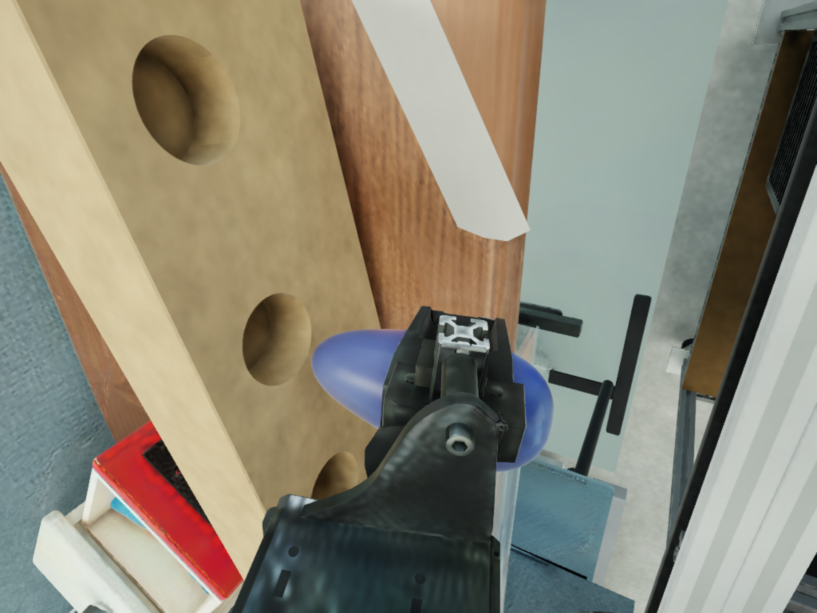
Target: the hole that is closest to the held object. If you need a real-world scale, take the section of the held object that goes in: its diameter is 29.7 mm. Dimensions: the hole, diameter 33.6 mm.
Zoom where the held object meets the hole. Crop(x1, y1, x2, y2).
crop(150, 123, 640, 613)
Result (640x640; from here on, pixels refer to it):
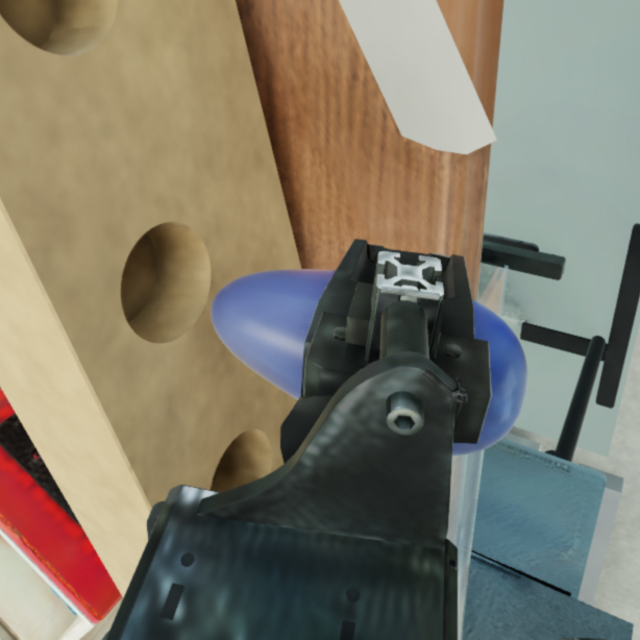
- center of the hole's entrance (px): [169, 282]
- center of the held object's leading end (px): [215, 303]
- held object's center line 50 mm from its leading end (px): [394, 358]
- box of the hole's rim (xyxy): [121, 222, 210, 343]
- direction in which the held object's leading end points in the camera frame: [-0.92, -0.23, 0.31]
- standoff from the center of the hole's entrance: 14.9 mm
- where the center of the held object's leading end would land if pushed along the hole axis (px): [173, 295]
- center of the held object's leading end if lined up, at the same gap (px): [211, 289]
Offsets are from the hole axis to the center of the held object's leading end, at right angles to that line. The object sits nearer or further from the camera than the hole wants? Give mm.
Further, 2.5 mm.
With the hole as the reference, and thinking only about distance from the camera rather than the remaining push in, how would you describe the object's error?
Further from the camera than the target
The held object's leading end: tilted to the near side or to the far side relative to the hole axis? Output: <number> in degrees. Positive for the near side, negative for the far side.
+12
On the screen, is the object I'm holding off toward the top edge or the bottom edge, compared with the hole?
bottom
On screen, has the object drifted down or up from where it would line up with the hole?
Down
